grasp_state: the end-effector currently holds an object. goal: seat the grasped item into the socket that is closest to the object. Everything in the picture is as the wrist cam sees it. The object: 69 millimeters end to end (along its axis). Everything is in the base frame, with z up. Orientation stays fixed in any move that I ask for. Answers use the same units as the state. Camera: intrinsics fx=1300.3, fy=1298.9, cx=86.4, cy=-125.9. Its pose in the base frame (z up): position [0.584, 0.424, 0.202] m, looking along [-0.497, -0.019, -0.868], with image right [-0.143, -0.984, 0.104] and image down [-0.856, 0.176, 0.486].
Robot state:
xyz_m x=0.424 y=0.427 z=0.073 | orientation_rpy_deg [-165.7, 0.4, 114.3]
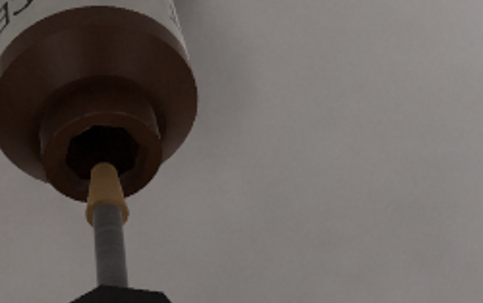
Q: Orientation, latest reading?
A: [-165.7, 0.4, 114.3]
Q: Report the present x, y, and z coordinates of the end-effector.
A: x=0.424 y=0.427 z=0.073
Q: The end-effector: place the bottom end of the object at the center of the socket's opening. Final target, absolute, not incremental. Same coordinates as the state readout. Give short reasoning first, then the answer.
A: Now at x=0.424 y=0.427 z=0.073
Move by x=0.000 y=0.000 z=-0.003
x: 0.424 + 0.000 = 0.424
y: 0.427 + 0.000 = 0.427
z: 0.073 - 0.003 = 0.070
Answer: x=0.424 y=0.427 z=0.070
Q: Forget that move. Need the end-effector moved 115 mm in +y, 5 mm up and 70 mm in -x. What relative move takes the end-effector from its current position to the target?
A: x=-0.070 y=0.115 z=0.005
